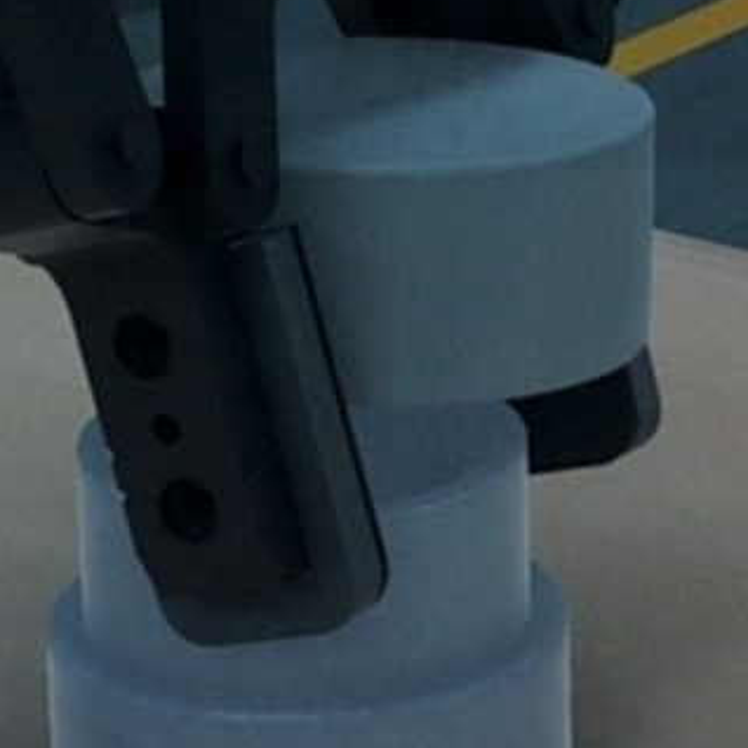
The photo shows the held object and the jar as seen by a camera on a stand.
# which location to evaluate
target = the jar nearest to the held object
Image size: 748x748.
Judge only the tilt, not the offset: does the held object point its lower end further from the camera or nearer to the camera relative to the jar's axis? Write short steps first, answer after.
Lower end at (377, 326)
20 mm back along its center line: (379, 128)
If it were straight, that would be at (371, 132)
The difference has a component of 4.0 px further from the camera
At about 3.17 px/mm, that's 4.0 / 3.17 = 1.3 mm
Its back end leans asin(1.3 / 20) = 4° that way, so its lower end points nearer to the camera
Answer: Nearer
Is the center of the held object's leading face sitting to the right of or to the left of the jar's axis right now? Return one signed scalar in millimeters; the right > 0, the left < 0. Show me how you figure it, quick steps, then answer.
Lower end at (377, 326), jar at (300, 436)
Gap along the axis ≈ 8.7 mm
Pushed straight on, it lands at (379, 408)
Its miss has a component of 79.3 px to the right
Scale that way ≈ 10.19 px/mm
Offset = 79.3 / 10.19 = 7.8 mm
Answer: 7.8
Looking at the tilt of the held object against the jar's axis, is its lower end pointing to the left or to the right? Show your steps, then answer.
Lower end at (377, 326)
20 mm back along its center line: (379, 128)
If it were straight, that would be at (371, 132)
The difference has a component of 7.4 px to the right
At about 10.32 px/mm, that's 7.4 / 10.32 = 0.7 mm
Its back end leans asin(0.7 / 20) = 2° that way, so its lower end points to the left
Answer: Left
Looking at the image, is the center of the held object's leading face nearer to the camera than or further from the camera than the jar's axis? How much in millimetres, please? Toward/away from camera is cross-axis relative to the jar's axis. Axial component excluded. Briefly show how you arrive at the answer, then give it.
Lower end at (377, 326), jar at (300, 436)
Gap along the axis ≈ 8.7 mm
Pushed straight on, it lands at (379, 408)
Its miss has a component of 26.1 px further from the camera
Scale that way ≈ 3.69 px/mm
Offset = 26.1 / 3.69 = 7.1 mm
Answer: Further, 7.1 mm
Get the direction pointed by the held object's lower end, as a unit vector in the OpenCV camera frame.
[0.01, 0.96, 0.27]
